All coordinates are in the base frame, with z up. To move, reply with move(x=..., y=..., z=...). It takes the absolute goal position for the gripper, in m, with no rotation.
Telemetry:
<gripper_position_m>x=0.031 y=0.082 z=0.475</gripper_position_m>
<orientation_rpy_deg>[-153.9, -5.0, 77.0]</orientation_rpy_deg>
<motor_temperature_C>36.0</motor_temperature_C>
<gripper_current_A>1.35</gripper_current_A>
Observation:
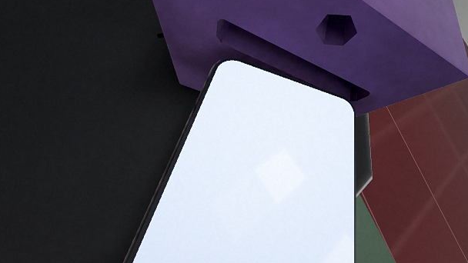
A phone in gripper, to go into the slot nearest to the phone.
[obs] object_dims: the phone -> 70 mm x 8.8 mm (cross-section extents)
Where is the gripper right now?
x=0.031 y=0.082 z=0.475

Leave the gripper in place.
move(x=0.031, y=0.082, z=0.475)
